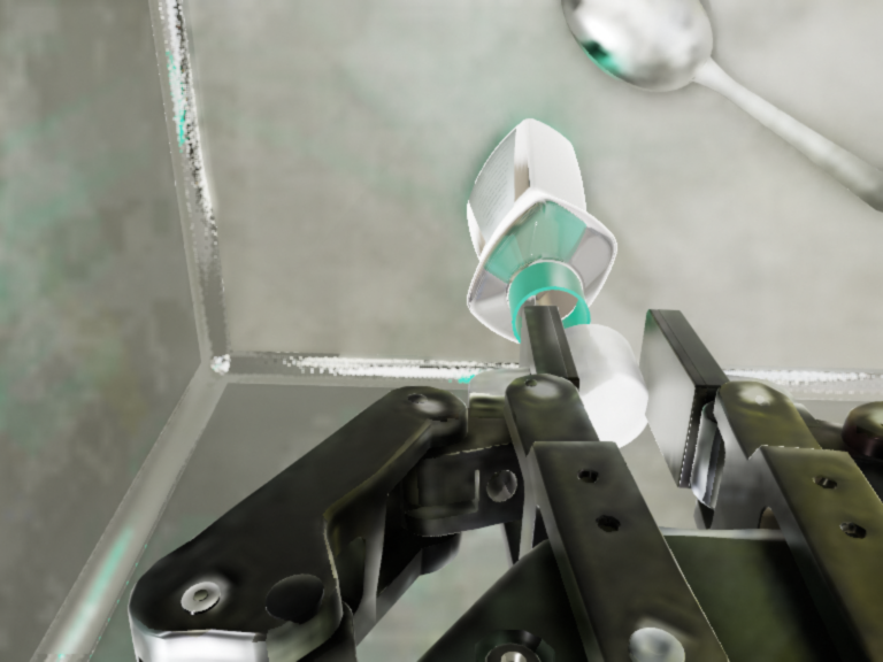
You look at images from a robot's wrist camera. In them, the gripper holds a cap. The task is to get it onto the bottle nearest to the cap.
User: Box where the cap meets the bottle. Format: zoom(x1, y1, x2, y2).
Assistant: zoom(480, 250, 690, 460)
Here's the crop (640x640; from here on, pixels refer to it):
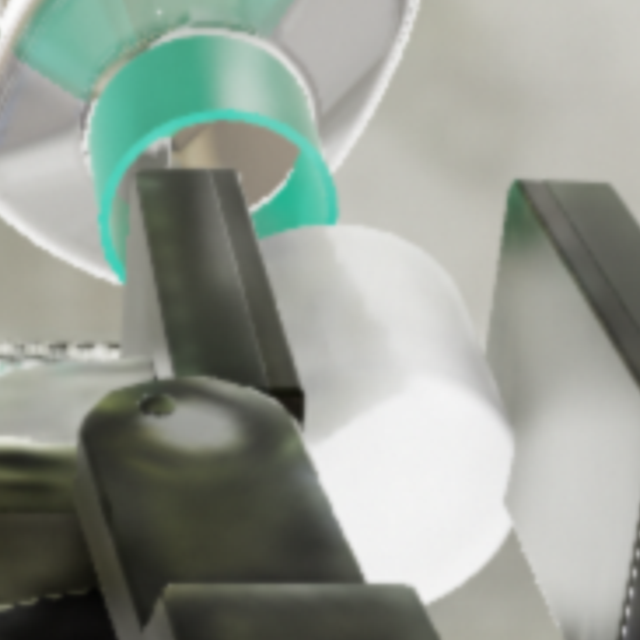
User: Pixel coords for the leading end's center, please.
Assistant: [315, 351]
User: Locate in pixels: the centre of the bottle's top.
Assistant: [218, 218]
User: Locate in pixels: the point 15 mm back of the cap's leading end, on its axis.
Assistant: [353, 476]
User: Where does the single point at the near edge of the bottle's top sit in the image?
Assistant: [190, 113]
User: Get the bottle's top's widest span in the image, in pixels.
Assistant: 241 px
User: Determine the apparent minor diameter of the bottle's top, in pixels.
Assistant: 209 px
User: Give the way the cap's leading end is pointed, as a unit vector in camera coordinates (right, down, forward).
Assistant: [-0.03, -0.55, 0.83]
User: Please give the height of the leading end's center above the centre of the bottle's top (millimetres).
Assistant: 21.2 mm
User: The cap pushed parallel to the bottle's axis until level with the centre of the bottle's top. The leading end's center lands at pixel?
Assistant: [279, 221]
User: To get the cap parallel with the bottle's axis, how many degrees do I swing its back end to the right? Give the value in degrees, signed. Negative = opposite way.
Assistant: -1
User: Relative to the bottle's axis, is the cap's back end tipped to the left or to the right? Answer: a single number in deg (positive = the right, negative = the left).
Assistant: 1
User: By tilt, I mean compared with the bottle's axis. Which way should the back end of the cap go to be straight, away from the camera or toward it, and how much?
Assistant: Toward the camera, 5 degrees.
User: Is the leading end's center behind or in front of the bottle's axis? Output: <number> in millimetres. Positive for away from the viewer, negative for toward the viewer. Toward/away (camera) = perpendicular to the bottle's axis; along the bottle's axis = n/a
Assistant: 1.7
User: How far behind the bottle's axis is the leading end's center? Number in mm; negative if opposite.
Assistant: 1.7
